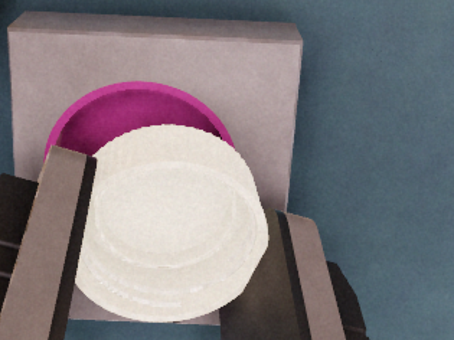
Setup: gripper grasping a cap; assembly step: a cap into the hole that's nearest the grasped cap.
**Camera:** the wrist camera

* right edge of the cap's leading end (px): [253, 205]
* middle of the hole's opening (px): [140, 171]
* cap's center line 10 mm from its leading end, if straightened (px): [160, 237]
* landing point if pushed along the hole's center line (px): [168, 174]
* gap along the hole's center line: 7.3 mm
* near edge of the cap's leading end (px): [179, 121]
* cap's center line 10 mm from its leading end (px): [167, 243]
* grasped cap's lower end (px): [165, 198]

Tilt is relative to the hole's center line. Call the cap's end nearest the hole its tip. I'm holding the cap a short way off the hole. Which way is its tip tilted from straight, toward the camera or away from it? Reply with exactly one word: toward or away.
toward
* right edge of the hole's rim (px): [228, 184]

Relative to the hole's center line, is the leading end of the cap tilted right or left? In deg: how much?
6 deg left
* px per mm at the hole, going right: 5.8
